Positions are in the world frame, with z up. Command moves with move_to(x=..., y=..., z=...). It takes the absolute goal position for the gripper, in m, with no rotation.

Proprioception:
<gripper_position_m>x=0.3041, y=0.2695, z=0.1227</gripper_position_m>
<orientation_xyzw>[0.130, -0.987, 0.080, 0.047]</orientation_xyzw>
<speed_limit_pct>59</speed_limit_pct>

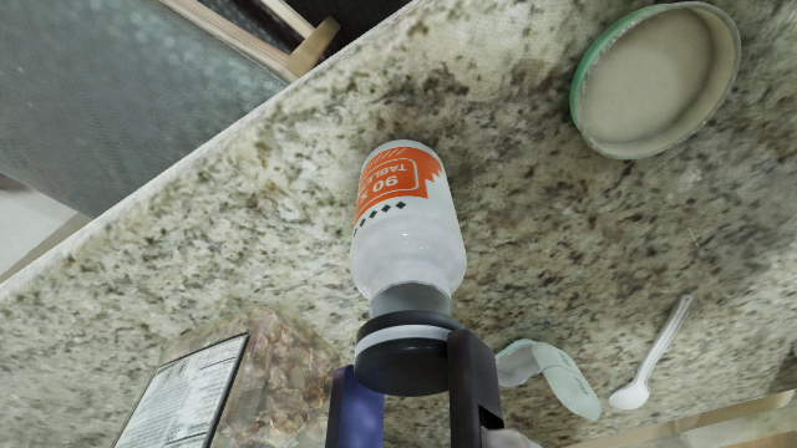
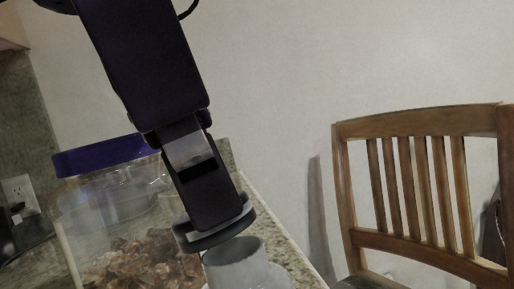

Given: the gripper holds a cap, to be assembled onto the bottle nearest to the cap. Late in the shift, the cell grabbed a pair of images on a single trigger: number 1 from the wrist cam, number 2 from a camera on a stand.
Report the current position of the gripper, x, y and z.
x=0.3041, y=0.2695, z=0.1227
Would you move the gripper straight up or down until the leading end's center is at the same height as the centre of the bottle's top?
move_to(x=0.3041, y=0.2695, z=0.1132)
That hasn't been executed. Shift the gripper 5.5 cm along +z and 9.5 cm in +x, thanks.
move_to(x=0.3991, y=0.2695, z=0.1777)
